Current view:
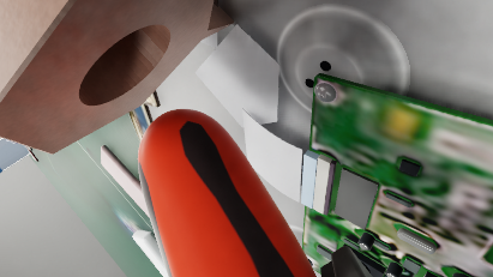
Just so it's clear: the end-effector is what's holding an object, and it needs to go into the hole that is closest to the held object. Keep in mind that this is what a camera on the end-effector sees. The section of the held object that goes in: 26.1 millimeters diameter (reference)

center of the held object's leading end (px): (170, 123)
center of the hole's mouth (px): (128, 67)
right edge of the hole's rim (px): (170, 32)
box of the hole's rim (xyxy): [78, 24, 170, 105]
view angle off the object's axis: 54°
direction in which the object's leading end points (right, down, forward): [-0.41, -0.71, 0.56]
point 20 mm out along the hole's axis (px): (183, 128)

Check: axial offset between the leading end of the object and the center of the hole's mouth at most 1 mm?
no
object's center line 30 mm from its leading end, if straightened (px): (246, 208)
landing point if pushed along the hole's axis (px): (134, 83)
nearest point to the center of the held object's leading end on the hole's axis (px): (169, 113)

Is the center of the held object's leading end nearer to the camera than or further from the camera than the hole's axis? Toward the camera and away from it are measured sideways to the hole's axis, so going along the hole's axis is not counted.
further

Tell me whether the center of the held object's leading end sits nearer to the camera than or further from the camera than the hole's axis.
further

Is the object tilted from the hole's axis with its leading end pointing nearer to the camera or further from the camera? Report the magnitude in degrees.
further, 27°
